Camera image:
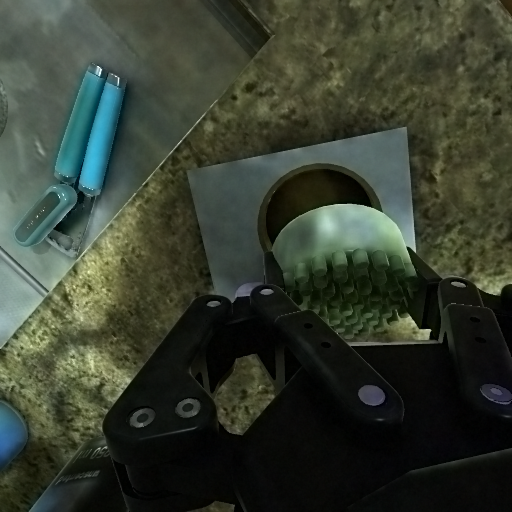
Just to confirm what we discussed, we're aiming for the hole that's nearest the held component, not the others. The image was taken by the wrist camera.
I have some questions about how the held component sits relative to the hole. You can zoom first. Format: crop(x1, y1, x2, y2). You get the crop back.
crop(170, 70, 460, 360)
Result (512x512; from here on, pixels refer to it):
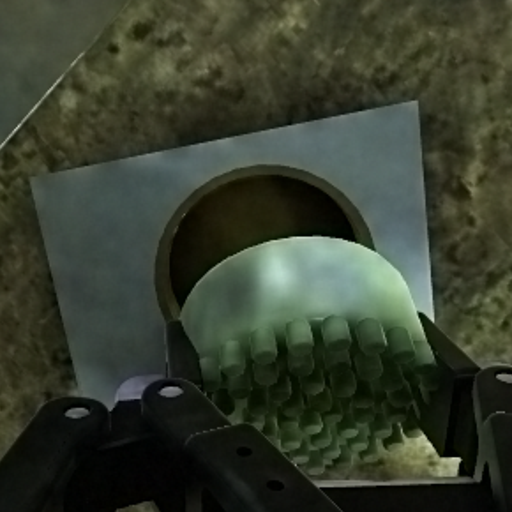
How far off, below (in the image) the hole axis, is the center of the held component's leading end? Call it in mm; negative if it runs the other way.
4
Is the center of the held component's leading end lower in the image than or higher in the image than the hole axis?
lower
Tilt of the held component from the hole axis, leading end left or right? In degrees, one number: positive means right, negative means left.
-8
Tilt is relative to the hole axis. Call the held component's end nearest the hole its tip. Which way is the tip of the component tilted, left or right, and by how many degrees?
Left, 8 degrees
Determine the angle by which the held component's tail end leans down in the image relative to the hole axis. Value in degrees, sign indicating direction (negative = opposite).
34
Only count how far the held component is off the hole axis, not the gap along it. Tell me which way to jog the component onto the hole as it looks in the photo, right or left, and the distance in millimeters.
Left, 7 millimeters
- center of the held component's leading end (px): [288, 310]
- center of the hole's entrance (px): [262, 277]
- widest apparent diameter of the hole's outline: 205 px
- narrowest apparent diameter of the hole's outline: 196 px
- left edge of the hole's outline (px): [162, 274]
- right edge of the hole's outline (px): [367, 281]
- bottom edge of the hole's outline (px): [257, 372]
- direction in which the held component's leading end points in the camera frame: [-0.01, -0.78, 0.63]
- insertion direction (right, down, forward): [0.15, -0.29, 0.95]
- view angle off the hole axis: 12°
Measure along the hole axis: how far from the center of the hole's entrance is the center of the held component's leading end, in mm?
Hard to tell when looking along the axis: probably 19 to 40 mm. A side view would help.
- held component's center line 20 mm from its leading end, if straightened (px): [293, 332]
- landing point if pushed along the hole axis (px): [284, 291]
